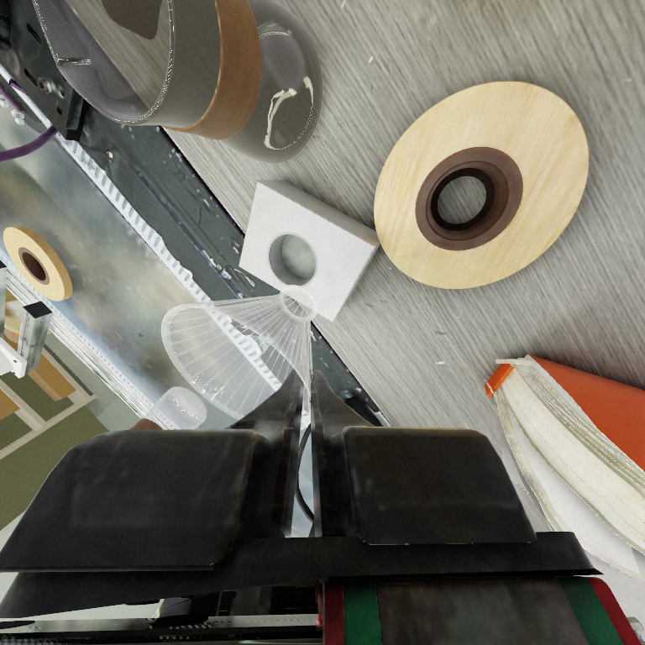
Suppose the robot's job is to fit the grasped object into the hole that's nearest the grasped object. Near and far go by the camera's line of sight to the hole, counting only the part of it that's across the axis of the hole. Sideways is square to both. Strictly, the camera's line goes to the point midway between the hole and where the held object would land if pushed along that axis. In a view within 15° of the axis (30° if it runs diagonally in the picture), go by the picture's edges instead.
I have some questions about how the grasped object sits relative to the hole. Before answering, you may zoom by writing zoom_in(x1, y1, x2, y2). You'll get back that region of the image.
zoom_in(180, 200, 380, 400)
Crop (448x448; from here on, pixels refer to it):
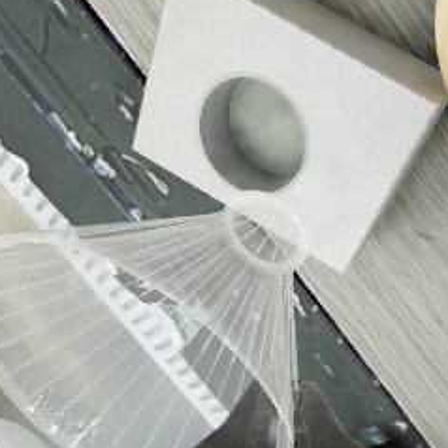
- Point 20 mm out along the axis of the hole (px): x=225, y=152
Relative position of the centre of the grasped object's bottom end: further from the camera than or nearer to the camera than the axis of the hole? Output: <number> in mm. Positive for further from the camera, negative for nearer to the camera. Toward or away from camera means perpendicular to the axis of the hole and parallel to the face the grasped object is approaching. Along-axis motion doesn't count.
-1
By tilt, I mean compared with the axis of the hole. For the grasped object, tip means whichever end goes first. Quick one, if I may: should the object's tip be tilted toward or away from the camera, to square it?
Away
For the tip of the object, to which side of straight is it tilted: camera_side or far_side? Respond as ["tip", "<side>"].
["tip", "camera_side"]
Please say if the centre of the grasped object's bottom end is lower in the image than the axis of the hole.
Yes
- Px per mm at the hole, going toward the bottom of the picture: 2.7
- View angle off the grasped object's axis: 43.1 degrees
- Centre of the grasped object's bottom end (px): x=266, y=231
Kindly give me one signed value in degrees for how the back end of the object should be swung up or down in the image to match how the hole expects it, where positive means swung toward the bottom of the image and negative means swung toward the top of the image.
-5.5°
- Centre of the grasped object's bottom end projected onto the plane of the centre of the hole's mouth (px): x=299, y=201
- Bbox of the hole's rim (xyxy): [199, 77, 305, 193]
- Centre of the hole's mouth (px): x=250, y=138
